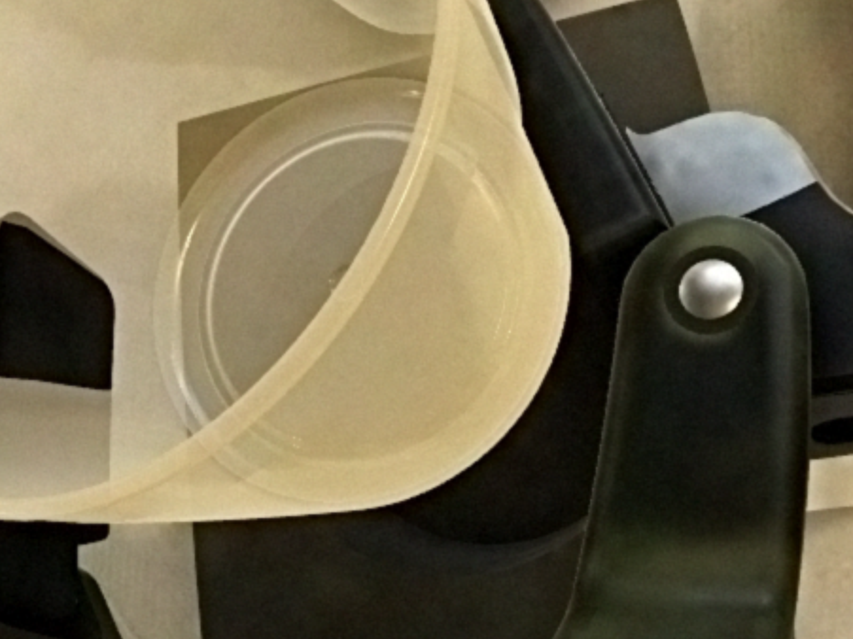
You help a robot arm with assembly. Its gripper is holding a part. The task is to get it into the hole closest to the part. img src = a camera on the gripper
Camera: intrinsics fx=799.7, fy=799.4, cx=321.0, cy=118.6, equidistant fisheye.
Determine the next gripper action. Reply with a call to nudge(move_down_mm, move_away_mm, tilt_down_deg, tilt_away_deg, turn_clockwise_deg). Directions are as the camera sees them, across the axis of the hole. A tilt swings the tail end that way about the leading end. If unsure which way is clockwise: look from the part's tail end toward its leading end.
nudge(6.7, -10.6, 6, -3, 0)
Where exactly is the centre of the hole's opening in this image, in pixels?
[444, 362]
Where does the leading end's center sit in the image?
[351, 286]
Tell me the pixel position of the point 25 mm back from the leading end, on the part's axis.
[260, 226]
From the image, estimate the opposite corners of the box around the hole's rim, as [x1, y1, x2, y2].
[253, 153, 665, 575]
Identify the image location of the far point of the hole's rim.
[263, 305]
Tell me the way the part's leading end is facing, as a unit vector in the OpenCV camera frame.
[0.43, 0.43, 0.79]
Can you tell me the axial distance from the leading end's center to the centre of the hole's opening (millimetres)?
17
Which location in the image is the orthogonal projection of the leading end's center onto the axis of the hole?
[408, 355]
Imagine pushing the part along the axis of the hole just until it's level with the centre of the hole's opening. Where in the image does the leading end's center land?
[394, 302]
